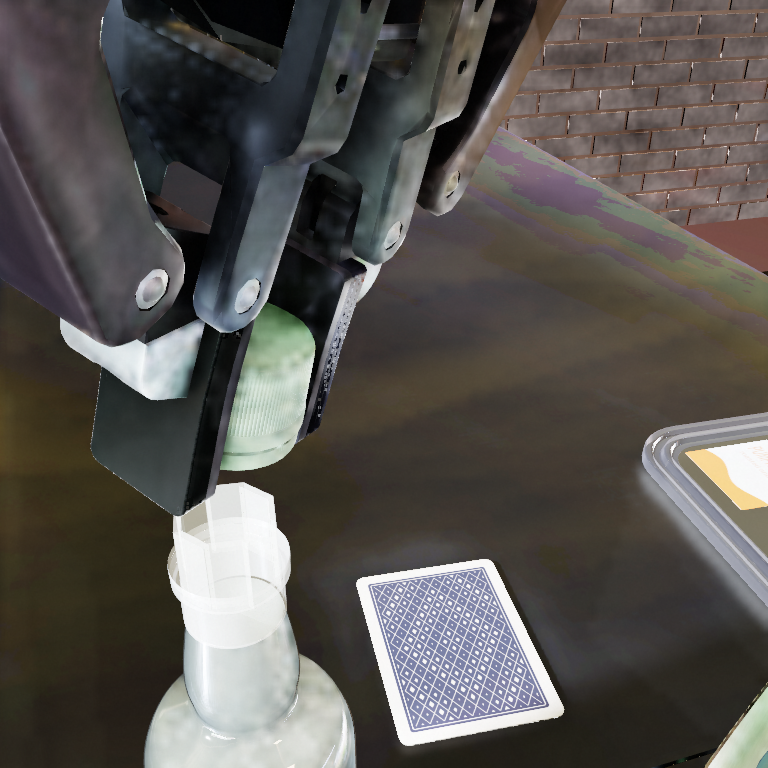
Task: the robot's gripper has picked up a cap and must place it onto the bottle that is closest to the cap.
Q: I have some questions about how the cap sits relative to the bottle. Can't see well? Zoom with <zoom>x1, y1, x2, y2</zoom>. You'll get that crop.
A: <zoom>70, 310, 370, 610</zoom>
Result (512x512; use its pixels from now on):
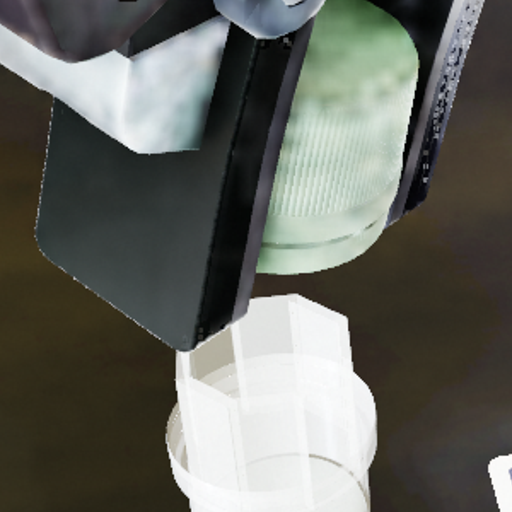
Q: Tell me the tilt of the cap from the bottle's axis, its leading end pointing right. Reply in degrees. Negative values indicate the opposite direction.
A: -12
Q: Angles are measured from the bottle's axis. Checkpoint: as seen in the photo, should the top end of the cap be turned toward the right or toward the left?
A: left
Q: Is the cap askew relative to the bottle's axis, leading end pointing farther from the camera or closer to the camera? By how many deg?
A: 5° farther
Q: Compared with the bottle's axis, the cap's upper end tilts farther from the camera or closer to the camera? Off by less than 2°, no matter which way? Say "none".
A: closer
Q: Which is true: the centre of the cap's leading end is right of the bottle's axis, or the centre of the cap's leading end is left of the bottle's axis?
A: right
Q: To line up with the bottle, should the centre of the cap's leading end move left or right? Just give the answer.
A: left
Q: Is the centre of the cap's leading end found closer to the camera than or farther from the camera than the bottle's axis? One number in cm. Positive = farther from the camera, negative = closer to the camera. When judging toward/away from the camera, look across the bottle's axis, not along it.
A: -0.3
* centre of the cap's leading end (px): (268, 198)
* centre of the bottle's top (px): (263, 347)
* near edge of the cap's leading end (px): (275, 275)
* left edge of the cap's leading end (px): (144, 192)
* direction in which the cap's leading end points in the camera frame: [-0.22, 0.82, 0.53]
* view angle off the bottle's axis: 52°
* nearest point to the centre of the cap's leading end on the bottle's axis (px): (244, 184)
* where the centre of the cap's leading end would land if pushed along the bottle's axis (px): (286, 362)
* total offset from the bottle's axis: 0.4 cm
